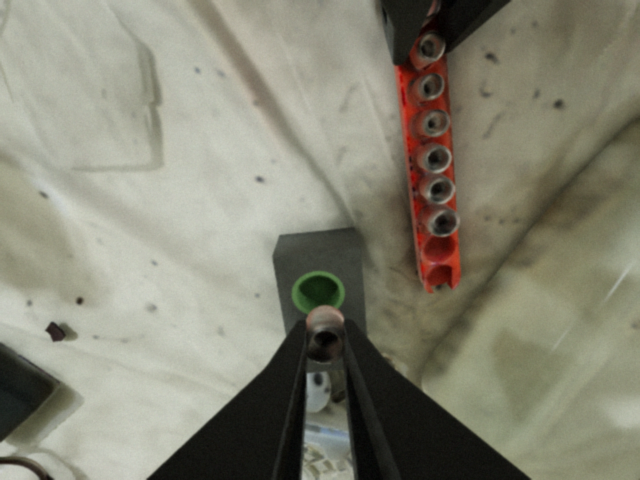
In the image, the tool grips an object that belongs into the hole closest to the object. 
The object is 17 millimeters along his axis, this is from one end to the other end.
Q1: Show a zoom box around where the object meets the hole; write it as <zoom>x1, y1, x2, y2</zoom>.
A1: <zoom>250, 240, 390, 380</zoom>
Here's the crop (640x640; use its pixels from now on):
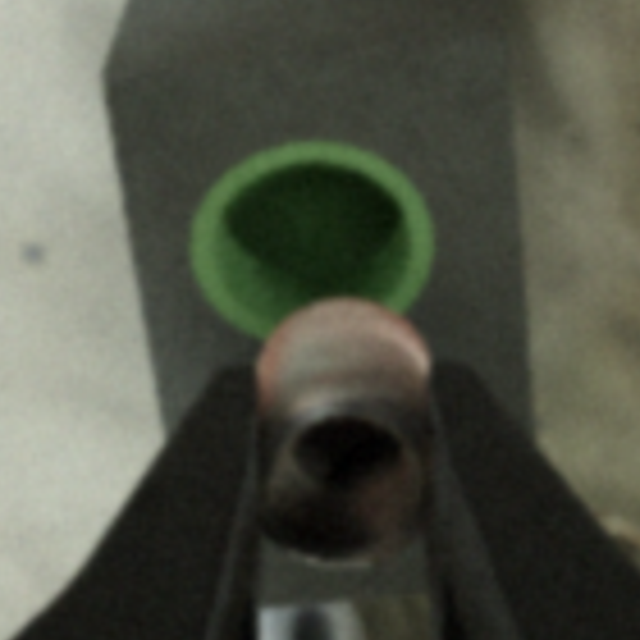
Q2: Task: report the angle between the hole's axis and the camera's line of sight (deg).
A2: 29.7°
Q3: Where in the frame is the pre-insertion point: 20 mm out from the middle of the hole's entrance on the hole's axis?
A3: (311, 373)
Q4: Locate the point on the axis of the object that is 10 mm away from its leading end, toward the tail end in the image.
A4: (347, 436)
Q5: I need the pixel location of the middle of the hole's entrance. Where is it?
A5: (311, 247)
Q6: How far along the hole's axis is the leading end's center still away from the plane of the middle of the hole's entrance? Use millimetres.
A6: 20.9 mm
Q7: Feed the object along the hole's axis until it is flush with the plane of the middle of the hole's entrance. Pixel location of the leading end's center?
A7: (339, 247)
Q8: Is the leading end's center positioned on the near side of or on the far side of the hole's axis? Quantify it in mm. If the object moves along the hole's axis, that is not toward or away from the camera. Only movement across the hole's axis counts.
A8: 0.0 mm
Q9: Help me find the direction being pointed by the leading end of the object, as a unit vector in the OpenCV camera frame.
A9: [-0.01, -0.17, 0.98]
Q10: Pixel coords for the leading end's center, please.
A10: (343, 379)
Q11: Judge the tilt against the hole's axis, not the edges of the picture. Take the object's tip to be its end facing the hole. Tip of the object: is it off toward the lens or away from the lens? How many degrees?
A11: Away from the lens, 10.3°
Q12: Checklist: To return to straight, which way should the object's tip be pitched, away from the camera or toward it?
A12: The tip should be pitched 10.3° toward the camera.
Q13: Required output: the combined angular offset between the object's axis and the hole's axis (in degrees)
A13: 10.3°
